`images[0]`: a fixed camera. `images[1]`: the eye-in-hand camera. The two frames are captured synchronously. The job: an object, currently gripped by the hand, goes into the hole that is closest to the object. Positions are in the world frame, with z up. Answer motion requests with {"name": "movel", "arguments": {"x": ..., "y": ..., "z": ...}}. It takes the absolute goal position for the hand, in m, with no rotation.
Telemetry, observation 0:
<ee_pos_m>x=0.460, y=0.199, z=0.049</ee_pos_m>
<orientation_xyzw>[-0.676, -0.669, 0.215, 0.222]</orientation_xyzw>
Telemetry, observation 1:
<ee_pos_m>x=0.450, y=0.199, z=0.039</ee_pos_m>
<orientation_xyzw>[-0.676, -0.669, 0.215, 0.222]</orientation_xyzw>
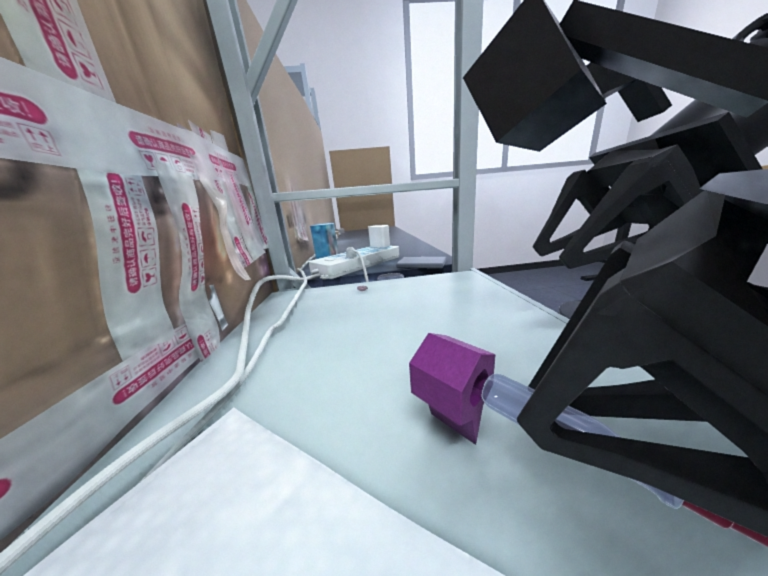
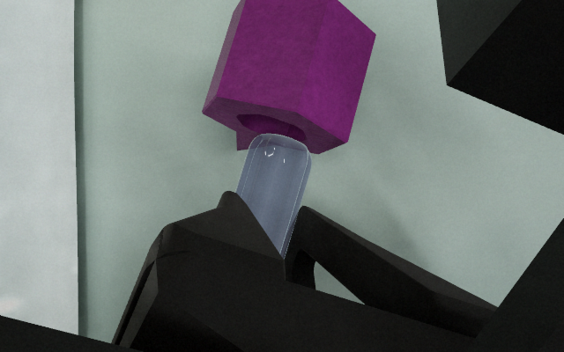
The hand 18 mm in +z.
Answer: {"name": "movel", "arguments": {"x": 0.450, "y": 0.199, "z": 0.057}}
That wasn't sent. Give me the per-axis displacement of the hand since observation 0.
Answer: x=-0.010, y=0.000, z=-0.010
